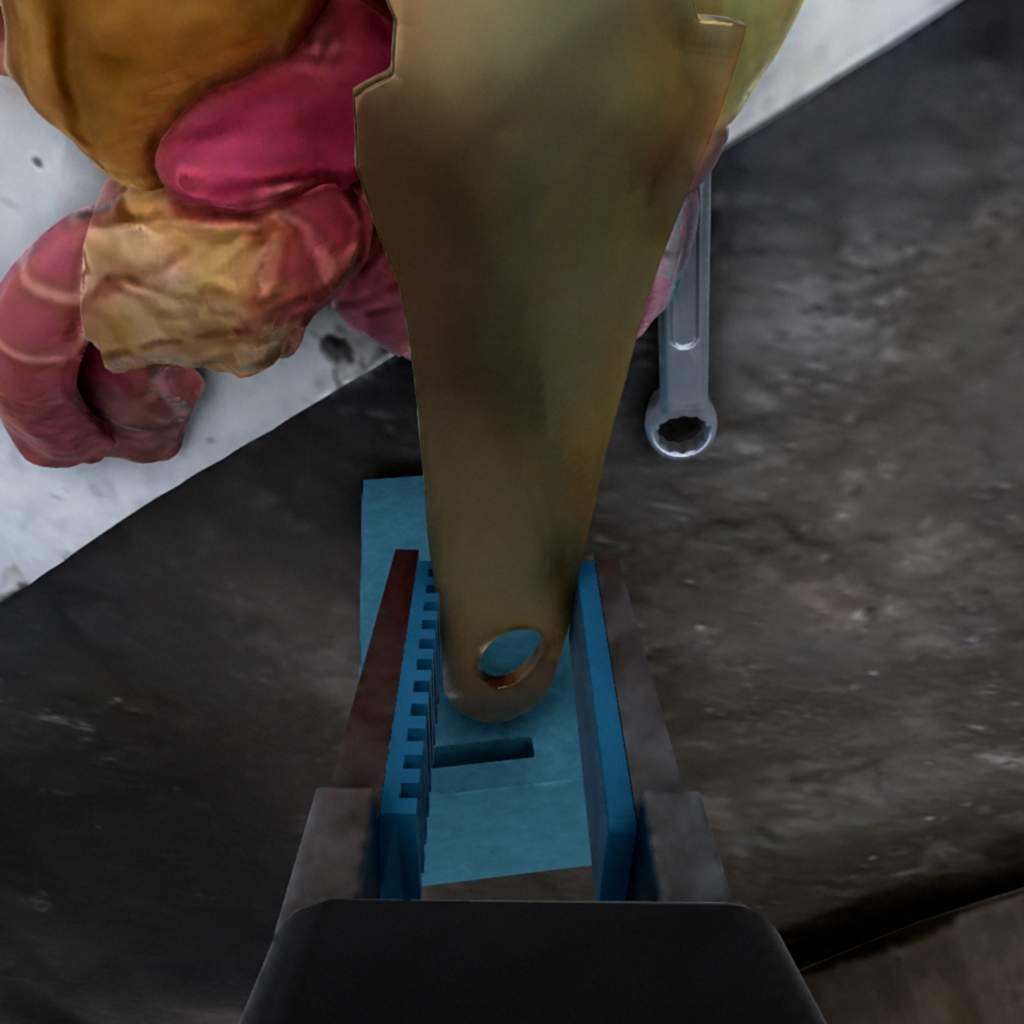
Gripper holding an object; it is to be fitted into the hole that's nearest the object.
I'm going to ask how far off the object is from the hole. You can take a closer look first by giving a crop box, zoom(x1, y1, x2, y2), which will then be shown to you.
zoom(240, 390, 670, 820)
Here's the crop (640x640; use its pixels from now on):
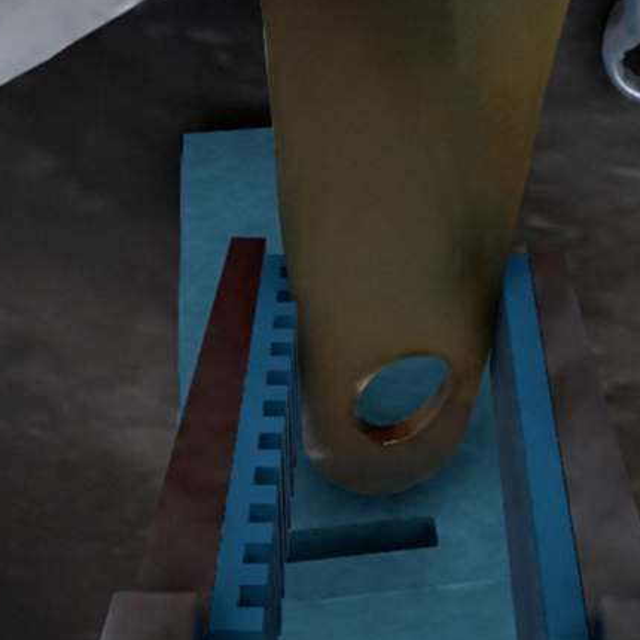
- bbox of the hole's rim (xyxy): [270, 515, 438, 564]

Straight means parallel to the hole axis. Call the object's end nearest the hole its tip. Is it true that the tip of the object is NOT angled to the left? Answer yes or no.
no

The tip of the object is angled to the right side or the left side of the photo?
It is angled to the left side.
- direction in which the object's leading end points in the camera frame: [-0.04, 0.74, 0.67]
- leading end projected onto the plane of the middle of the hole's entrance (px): [382, 523]

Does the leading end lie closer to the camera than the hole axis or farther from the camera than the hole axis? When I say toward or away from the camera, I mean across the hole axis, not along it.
farther

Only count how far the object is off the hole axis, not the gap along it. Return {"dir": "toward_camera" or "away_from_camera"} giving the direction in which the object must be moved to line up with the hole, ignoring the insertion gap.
{"dir": "toward_camera"}
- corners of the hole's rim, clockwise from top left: [270, 533], [433, 515], [438, 546], [271, 564]
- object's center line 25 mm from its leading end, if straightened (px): [380, 346]
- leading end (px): [382, 486]
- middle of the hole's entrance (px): [354, 539]

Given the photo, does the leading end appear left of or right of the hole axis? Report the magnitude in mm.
4 mm right

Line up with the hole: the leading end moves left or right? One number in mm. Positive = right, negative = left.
-4
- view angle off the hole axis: 32°
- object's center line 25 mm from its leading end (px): [388, 346]
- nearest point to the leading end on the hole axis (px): [352, 502]
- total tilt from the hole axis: 2°
